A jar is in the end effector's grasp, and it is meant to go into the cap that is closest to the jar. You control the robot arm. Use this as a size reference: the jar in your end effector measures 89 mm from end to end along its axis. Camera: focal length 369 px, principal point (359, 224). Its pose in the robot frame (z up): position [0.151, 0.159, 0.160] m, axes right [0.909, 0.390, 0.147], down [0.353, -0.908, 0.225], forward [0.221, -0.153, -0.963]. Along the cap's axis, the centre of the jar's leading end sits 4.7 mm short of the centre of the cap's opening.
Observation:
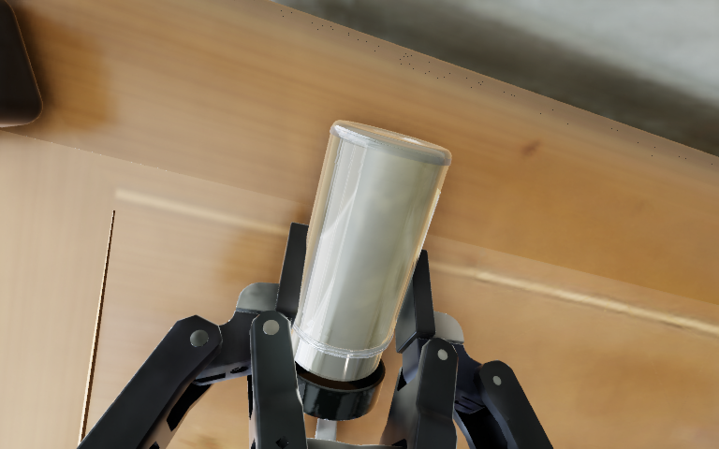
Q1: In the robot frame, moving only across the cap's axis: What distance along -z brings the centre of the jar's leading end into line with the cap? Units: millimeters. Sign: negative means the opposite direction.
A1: -0.5
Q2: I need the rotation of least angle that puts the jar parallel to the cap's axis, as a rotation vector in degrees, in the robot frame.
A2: [-8, -1, 0]
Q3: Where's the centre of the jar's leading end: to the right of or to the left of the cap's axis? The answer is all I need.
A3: Left
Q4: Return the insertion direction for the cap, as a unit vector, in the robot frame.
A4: [0.17, -0.99, 0.01]
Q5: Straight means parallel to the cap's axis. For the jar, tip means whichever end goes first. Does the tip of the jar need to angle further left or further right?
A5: Further right
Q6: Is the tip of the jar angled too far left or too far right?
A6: Too far left
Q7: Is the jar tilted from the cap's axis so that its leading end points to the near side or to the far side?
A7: Far side
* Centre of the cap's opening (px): (333, 357)
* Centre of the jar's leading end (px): (334, 346)
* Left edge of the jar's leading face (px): (288, 333)
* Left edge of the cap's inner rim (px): (284, 344)
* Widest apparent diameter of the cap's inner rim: 102 px
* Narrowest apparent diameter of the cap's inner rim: 55 px
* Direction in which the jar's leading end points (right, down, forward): [-0.25, 0.92, 0.30]
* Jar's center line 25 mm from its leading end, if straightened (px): (347, 290)
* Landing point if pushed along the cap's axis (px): (331, 356)
